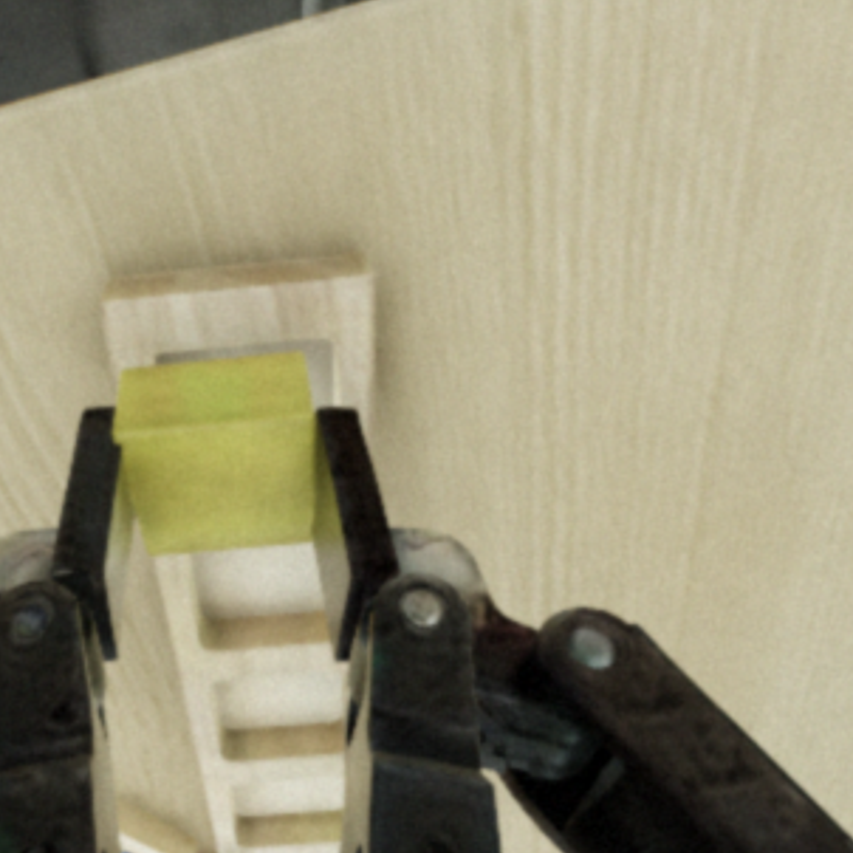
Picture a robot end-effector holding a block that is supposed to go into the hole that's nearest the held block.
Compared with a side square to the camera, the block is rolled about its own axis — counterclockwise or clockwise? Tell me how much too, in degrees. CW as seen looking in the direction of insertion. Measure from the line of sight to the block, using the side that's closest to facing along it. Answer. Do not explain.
6° counterclockwise
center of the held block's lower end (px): [221, 425]
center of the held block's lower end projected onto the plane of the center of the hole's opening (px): [220, 370]
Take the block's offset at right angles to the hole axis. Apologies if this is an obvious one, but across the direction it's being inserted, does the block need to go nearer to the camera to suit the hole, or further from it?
further
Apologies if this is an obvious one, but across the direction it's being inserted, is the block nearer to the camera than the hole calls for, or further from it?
nearer
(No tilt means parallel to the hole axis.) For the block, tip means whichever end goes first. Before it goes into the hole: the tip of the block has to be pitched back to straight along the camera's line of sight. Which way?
Away from the lens
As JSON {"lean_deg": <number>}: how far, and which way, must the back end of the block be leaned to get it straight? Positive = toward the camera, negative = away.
{"lean_deg": 10}
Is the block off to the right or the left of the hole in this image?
The left
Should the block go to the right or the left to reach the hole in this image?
The right
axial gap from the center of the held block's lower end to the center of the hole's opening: 21.8 mm
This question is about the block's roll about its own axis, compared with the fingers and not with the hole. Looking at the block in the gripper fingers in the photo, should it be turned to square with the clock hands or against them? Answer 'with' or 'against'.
with
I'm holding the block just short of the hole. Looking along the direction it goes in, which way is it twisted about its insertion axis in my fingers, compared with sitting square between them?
Counterclockwise
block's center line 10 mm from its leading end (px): [222, 463]
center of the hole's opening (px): [249, 427]
